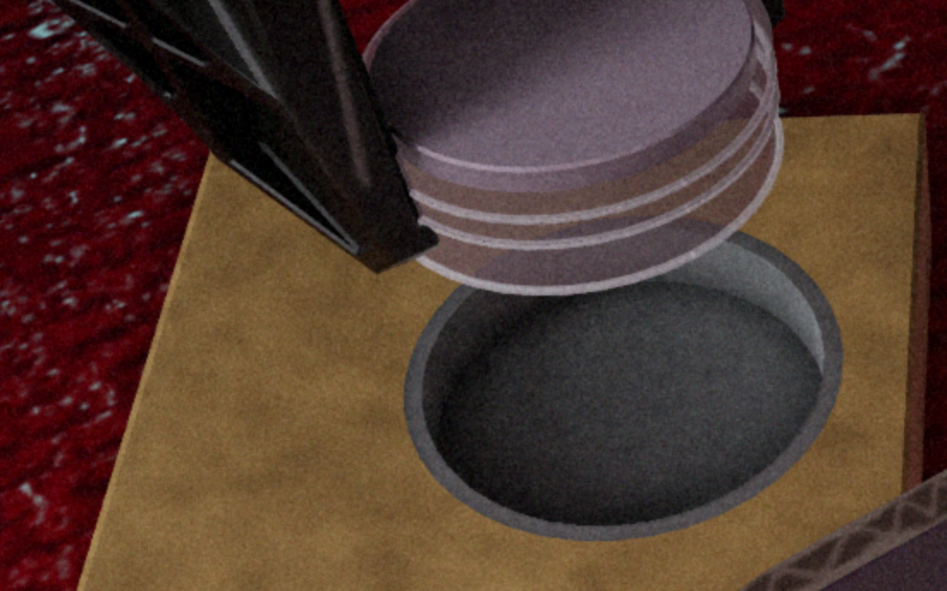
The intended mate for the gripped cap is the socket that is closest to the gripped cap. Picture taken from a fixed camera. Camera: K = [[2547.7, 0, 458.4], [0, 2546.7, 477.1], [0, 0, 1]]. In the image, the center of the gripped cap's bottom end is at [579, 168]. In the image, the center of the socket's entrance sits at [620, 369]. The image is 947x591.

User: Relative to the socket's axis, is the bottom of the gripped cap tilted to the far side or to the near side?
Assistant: near side
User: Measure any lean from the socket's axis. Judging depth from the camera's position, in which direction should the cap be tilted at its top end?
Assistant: Toward the camera's position
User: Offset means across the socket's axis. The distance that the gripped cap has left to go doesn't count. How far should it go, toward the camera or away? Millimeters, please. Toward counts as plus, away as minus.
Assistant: -0.7 mm
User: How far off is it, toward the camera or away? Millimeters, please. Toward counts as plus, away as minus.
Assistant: +0.7 mm
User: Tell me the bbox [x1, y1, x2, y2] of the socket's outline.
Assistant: [422, 228, 824, 525]
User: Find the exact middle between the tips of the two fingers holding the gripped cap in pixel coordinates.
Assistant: [581, 160]
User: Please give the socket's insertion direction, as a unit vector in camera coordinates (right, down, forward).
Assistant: [0.17, 0.65, 0.74]
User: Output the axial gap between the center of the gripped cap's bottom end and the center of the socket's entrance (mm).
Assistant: 28.4 mm
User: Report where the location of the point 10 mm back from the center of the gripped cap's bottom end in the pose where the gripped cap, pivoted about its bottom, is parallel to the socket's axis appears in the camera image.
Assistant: [564, 87]
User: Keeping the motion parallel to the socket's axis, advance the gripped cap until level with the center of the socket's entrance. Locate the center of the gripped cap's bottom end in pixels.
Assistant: [618, 374]
